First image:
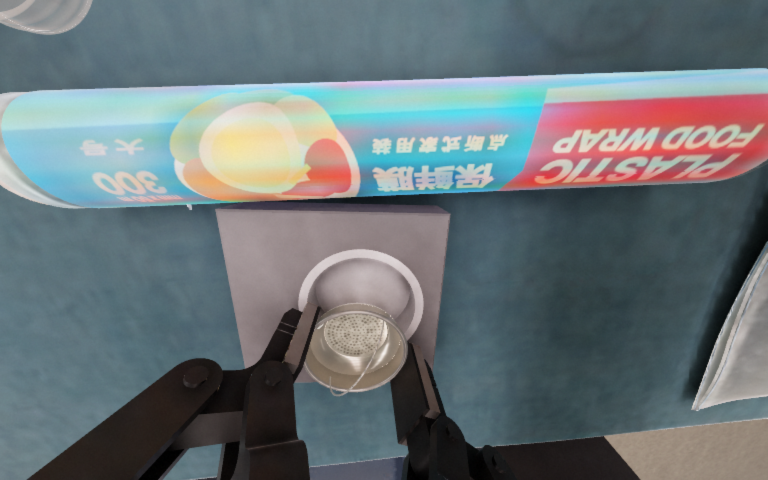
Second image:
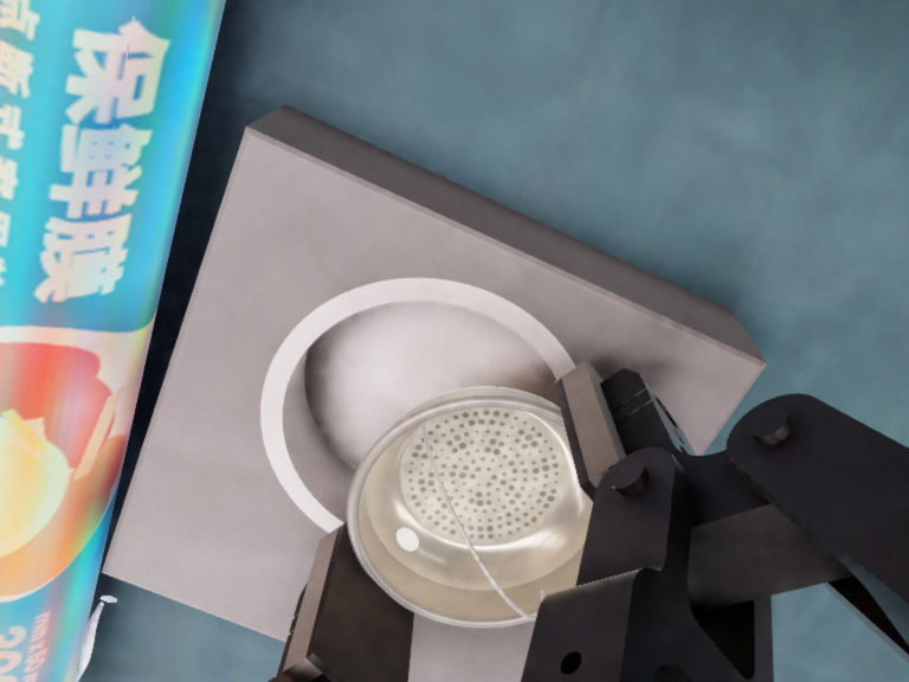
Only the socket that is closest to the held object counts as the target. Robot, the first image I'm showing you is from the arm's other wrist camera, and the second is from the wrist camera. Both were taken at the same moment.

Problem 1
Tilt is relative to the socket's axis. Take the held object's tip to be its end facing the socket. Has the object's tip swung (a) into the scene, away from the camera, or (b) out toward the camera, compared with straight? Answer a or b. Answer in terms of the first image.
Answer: b
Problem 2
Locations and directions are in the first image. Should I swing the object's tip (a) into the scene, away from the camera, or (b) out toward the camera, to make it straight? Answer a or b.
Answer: a
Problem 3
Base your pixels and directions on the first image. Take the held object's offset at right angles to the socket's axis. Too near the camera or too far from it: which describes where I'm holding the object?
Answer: Too far from it.
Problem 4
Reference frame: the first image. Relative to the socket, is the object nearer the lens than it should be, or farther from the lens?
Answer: Farther
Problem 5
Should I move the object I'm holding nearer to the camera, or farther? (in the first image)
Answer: I should move it nearer.
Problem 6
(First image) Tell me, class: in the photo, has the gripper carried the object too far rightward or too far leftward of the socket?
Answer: It has carried it too far leftward.
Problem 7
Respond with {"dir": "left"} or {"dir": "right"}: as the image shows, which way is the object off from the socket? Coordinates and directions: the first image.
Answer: {"dir": "left"}
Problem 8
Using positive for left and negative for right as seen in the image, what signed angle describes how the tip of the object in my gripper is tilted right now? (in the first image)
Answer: 3°
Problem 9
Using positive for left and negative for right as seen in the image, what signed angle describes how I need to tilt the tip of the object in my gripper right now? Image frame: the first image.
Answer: -3°
